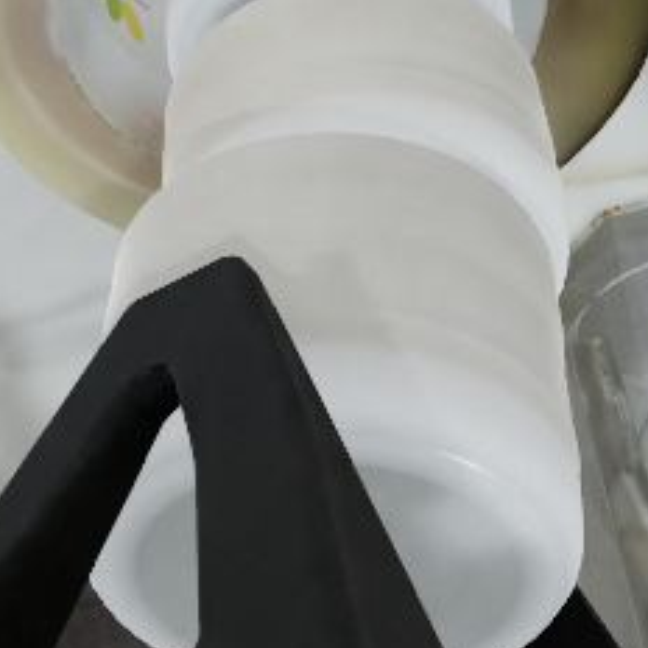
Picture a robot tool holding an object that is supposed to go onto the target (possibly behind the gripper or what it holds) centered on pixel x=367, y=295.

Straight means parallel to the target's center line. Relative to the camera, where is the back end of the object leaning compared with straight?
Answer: Toward the camera

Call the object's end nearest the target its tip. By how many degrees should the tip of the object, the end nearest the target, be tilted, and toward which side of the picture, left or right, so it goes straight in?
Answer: 4° to the left

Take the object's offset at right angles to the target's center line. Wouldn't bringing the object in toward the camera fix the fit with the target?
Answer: No

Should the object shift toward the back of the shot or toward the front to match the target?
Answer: Toward the back

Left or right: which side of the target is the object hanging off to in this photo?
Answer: left
